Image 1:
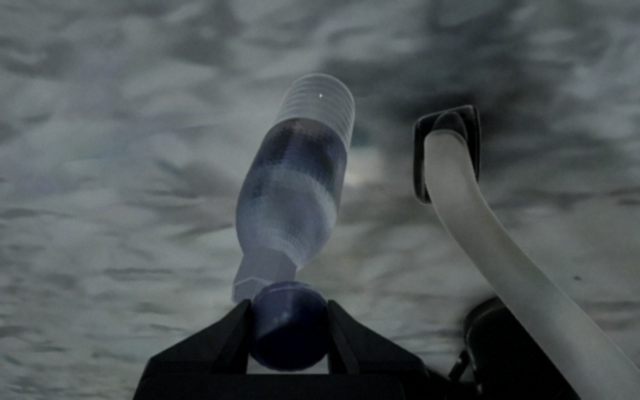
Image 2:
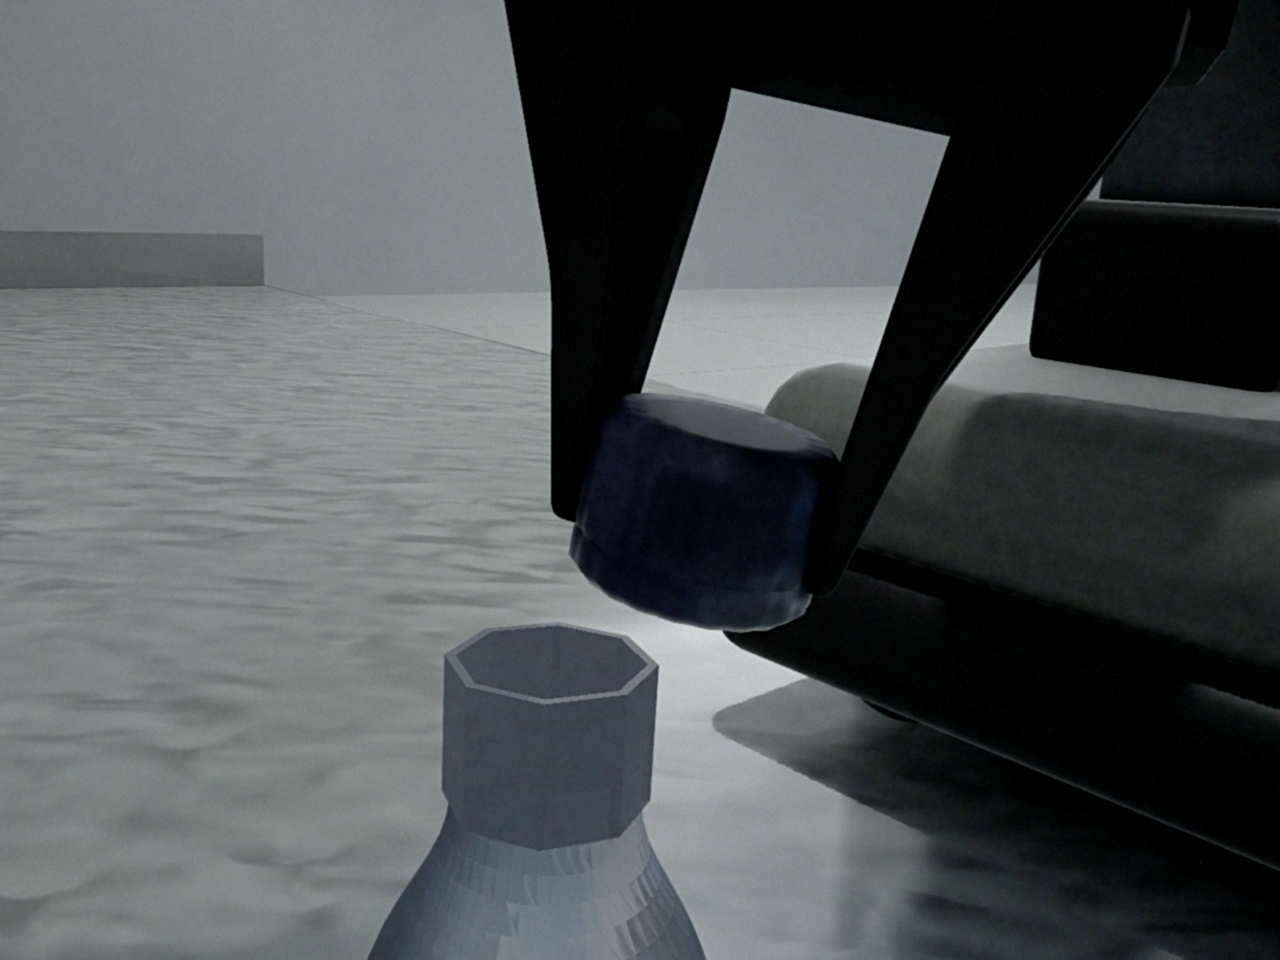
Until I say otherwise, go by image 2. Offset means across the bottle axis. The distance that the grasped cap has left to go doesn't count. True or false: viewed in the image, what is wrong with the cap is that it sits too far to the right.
True

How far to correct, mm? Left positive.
18.1 mm

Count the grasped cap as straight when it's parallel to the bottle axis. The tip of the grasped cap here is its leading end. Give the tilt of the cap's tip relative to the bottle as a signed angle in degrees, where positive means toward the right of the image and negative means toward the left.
-9°

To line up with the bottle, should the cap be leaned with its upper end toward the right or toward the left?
Its upper end should be leaned toward the left.

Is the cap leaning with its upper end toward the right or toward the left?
Its upper end is leaning toward the right.

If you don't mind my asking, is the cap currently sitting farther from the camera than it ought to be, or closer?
farther

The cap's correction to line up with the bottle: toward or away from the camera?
Toward

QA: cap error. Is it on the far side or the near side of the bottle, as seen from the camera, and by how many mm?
Far side, 5.5 mm
